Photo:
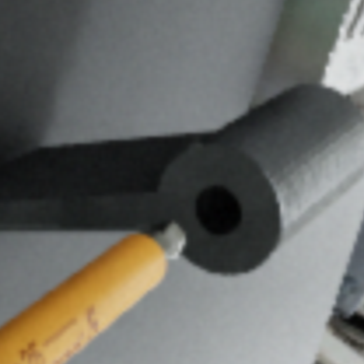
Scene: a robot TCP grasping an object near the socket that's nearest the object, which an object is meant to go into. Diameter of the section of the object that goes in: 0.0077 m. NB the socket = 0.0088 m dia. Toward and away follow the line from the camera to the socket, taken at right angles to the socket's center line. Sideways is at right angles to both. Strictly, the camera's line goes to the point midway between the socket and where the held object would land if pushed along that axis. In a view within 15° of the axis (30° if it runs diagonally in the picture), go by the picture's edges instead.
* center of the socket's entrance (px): [217, 210]
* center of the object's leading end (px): [171, 236]
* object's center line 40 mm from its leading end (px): [48, 333]
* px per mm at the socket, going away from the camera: 5.1
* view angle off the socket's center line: 32 degrees
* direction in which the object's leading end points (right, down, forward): [0.36, -0.24, 0.90]
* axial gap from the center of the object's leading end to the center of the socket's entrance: 28.3 mm
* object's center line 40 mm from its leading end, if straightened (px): [16, 344]
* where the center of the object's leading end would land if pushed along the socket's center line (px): [249, 180]
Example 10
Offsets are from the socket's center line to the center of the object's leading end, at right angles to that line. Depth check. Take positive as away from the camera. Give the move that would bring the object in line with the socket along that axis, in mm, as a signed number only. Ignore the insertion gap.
+8.4
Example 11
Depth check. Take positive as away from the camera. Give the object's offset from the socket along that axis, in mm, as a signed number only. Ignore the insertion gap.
-8.4
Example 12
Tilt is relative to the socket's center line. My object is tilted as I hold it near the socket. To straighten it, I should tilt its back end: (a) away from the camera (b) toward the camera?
a
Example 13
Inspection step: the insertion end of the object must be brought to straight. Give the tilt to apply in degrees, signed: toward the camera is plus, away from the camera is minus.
7°
